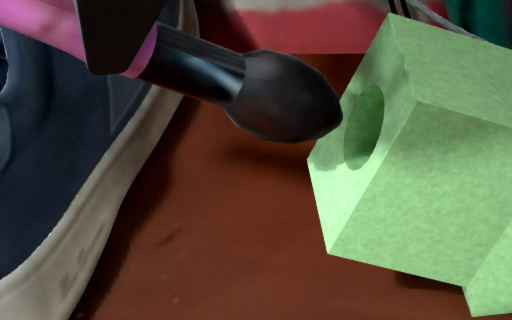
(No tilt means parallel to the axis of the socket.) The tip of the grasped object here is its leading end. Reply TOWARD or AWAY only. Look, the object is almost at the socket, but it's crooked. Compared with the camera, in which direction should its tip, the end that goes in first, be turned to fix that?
TOWARD
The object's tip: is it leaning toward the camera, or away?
away
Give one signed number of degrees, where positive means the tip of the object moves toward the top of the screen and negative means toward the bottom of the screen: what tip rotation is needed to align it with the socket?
4
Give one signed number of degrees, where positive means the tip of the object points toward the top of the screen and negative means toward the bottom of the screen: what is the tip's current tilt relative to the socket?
-4
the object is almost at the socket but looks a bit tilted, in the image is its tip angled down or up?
its tip is angled down.
